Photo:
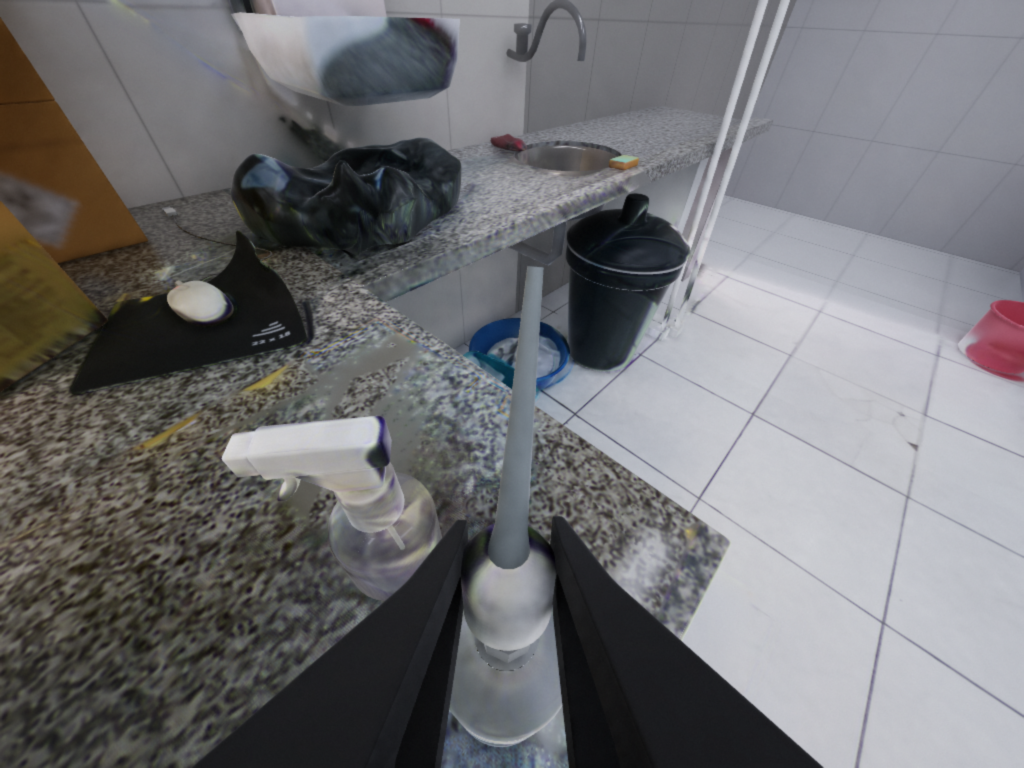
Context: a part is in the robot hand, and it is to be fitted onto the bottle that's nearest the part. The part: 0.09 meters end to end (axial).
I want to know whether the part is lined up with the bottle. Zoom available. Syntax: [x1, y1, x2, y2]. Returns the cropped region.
[320, 320, 710, 710]
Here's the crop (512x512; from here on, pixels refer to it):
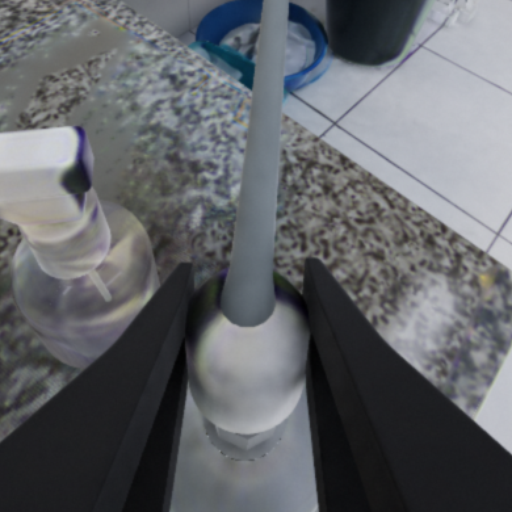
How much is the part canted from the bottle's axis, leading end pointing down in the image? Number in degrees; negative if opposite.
14
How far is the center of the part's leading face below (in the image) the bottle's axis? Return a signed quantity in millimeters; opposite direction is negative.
1.6
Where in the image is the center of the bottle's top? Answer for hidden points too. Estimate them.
x=246, y=390
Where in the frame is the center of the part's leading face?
x=246, y=369
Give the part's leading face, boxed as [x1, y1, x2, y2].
[188, 316, 304, 434]
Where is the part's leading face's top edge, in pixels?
x=246, y=316
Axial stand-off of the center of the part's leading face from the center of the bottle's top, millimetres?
Can't tell exactly from nearly end-on: probably 16 to 32 mm. A side view would settle it.
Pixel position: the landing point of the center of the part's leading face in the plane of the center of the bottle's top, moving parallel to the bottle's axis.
x=243, y=398
